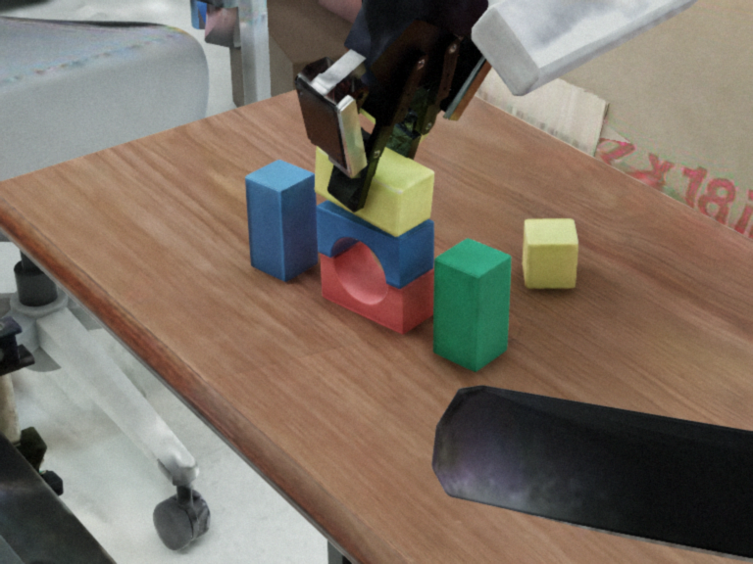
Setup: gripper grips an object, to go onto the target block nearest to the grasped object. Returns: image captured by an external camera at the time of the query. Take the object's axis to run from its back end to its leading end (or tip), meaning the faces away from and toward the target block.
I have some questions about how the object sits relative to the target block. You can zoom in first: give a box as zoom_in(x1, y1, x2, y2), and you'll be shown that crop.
zoom_in(250, 80, 470, 300)
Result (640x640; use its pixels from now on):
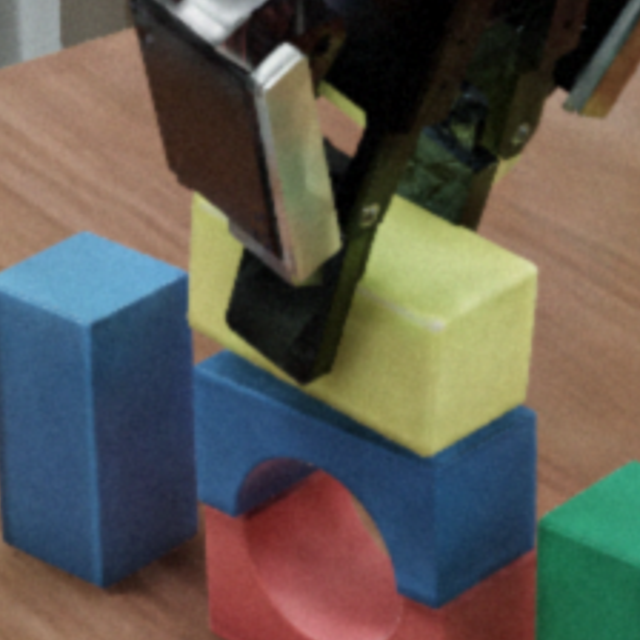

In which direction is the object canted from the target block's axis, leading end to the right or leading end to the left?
Left

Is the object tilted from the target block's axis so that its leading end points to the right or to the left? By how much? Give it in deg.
4° left

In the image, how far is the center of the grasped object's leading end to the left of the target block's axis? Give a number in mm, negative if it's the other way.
1.4

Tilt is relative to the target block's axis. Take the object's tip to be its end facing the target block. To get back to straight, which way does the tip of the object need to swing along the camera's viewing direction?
Toward the camera

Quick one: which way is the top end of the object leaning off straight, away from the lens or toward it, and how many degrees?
Toward the lens, 4°

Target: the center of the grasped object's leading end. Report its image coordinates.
(354, 364)

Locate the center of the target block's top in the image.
(362, 387)

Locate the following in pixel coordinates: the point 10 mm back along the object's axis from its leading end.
(358, 318)

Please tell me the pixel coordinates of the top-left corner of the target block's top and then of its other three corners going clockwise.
(187, 365), (295, 307), (541, 409), (435, 472)

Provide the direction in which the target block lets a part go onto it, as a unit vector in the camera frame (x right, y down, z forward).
[0.01, 0.85, 0.53]

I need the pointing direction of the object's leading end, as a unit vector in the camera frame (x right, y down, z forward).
[-0.06, 0.81, 0.59]

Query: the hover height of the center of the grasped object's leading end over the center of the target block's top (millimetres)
4.1

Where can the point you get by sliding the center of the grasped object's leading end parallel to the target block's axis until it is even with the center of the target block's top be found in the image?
(355, 384)

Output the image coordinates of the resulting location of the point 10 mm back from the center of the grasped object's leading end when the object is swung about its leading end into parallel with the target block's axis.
(354, 316)
